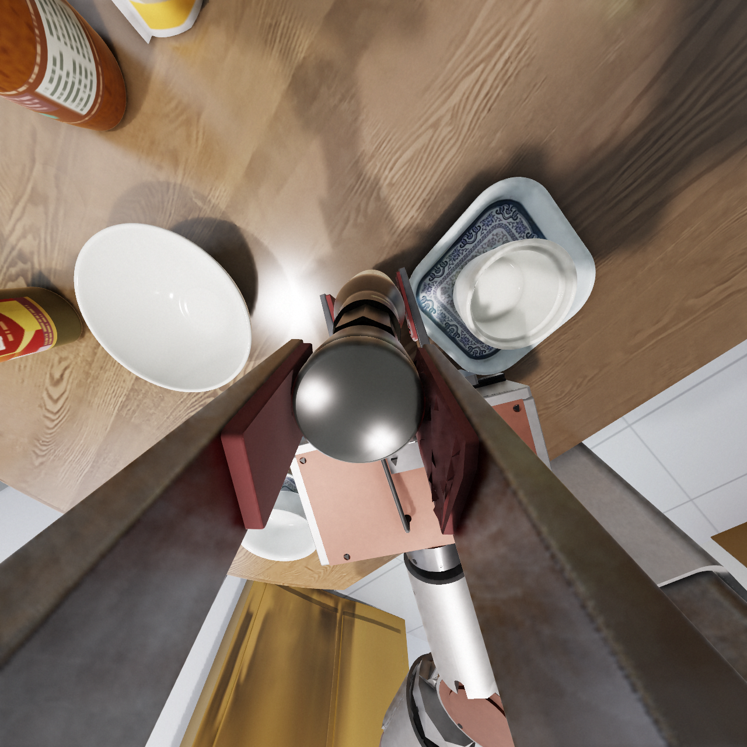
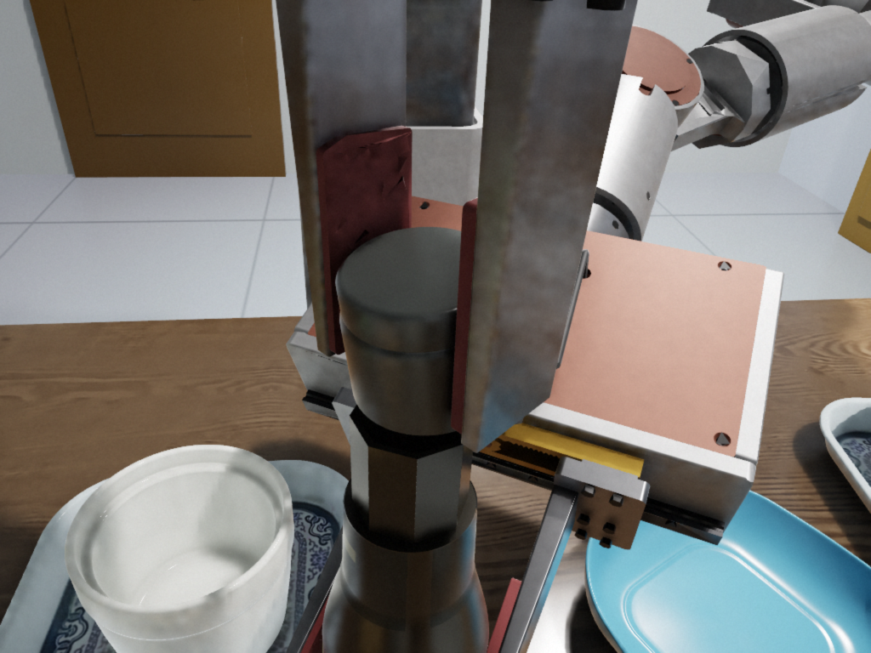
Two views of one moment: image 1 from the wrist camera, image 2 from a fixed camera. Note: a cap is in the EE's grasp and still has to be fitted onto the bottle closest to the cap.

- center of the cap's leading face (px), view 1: [362, 373]
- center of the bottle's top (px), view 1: [364, 353]
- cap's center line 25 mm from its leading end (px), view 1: [358, 405]
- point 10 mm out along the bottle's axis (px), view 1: [362, 364]
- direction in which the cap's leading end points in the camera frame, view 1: [-0.01, -0.29, 0.96]
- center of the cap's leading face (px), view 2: [429, 377]
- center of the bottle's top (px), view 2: [413, 414]
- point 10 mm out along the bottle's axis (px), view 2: [414, 374]
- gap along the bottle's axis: 7 mm
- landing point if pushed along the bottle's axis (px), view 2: [428, 404]
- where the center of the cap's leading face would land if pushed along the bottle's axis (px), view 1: [363, 365]
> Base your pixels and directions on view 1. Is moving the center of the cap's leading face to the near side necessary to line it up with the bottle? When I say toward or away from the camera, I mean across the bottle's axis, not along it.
yes
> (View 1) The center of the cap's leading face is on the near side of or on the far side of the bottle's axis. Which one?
far side
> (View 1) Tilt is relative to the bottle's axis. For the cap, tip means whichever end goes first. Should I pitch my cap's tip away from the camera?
No.
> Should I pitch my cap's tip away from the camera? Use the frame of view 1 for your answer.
No.
